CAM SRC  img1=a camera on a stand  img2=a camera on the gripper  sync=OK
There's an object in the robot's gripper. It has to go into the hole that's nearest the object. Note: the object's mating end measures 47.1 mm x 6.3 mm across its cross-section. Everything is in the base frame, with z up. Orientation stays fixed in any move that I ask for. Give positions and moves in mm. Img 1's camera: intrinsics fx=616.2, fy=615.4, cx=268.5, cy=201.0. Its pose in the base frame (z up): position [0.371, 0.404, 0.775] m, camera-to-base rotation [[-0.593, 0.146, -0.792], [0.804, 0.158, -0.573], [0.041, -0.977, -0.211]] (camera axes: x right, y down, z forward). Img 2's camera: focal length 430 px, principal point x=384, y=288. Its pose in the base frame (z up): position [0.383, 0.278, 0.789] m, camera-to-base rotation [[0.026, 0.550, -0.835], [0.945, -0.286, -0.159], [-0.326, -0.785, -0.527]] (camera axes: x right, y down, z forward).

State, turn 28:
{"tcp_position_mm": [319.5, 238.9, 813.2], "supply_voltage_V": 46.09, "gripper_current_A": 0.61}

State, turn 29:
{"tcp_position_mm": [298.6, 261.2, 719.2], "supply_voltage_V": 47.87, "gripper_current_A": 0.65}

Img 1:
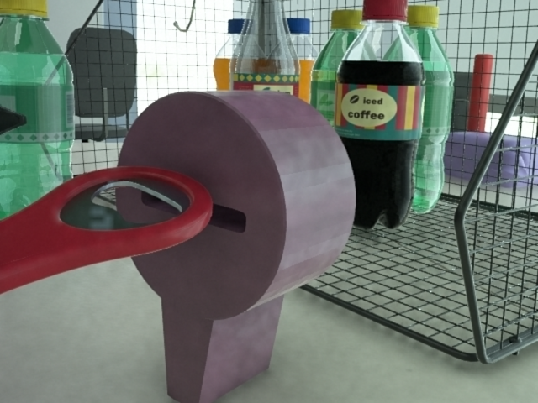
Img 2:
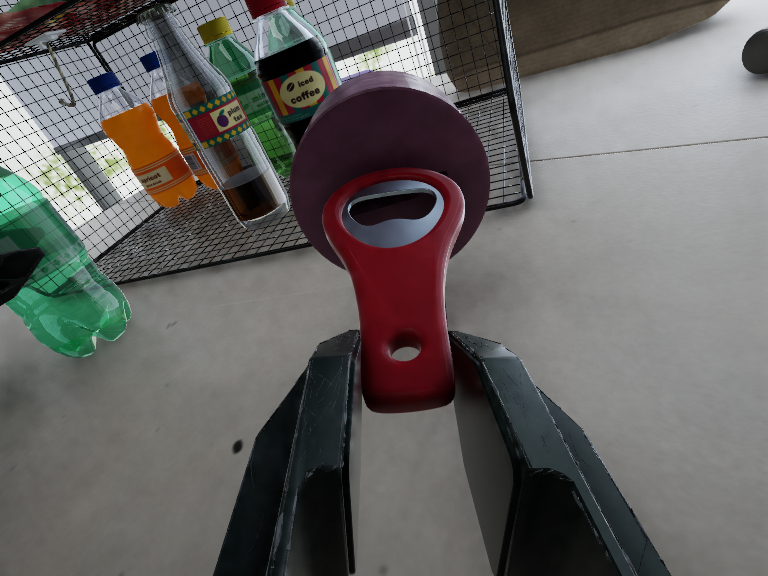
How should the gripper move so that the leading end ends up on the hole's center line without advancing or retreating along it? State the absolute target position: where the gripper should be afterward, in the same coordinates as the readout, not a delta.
[298.6, 258.5, 709.5]

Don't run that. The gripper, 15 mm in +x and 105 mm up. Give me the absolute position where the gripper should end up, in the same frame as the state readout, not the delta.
[313.6, 261.2, 824.2]

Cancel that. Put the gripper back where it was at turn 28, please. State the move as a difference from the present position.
[20.9, -22.3, 94.0]
